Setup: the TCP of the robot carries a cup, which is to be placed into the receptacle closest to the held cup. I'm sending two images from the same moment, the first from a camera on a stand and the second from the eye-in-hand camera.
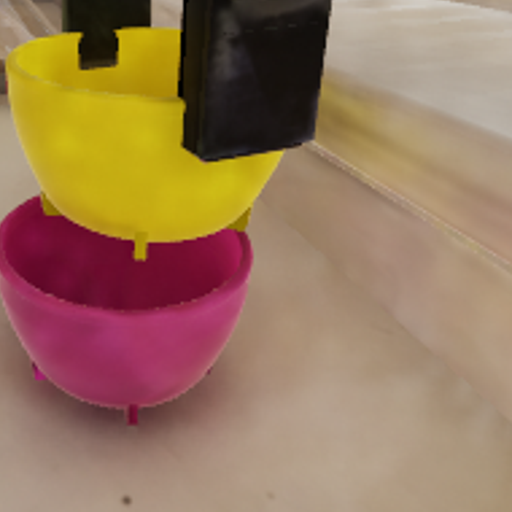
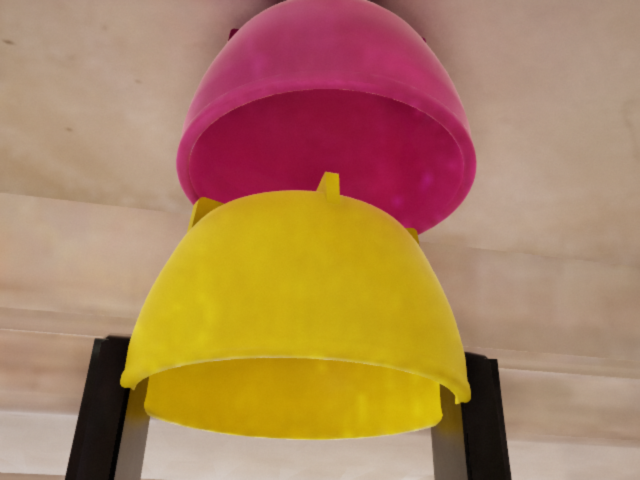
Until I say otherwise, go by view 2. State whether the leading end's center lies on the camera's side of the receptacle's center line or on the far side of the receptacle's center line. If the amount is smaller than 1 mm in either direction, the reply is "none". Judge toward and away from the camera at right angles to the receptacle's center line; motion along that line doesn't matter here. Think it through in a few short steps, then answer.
View 2: leading end at [302, 231], receptacle at [325, 184]
View 1: leading end at [143, 206], receptacle at [119, 235]
Let g be the gap along the axis, d the offset away from view 2's camera, and s the offset to the right in view 2
s ≈ -4.5 mm
In view 2 it looks 9.3 mm out along the axis: 0.82 g + 0.57 d + 0.01 s = 9.3
In view 1 it looks 5.2 mm across the axis (right is positive): 0.88 d - 0.47 s = 5.2
Solving: g = 9.0 mm, d = 3.5 mm
So: Far side
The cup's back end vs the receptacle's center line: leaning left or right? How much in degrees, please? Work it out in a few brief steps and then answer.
Leading end at [302, 231]
30 mm back along its center line: [296, 381]
If it were straight, that would be at [298, 380]
The difference has a component of 1.8 px left
At about 5.73 px/mm, that's 1.8 / 5.73 = 0.3 mm
Its back end leans asin(0.3 / 30) = 1° that way, so its leading end points right
So: Left, 1°
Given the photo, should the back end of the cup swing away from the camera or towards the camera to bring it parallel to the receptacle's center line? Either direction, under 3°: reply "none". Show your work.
If it were straight, the cup would be seen about 60° from end-on
It's seen about 61° from end-on
Its back end leans 61 - 60 = 1° away from the camera, so its leading end points towards the camera
So: none
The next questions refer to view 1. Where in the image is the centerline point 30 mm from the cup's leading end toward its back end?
[149, 76]
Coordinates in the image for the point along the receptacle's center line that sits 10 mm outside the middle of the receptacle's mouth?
[119, 196]
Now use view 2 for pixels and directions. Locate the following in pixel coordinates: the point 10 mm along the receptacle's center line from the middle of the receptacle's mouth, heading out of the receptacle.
[325, 228]
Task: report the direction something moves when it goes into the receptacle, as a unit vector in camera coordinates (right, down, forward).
[0.01, -0.87, 0.49]
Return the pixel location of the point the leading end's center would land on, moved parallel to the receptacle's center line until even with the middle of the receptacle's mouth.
[303, 194]
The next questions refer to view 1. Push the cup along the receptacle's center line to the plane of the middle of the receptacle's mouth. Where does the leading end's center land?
[142, 240]
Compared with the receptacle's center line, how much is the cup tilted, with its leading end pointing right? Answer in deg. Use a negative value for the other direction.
-1
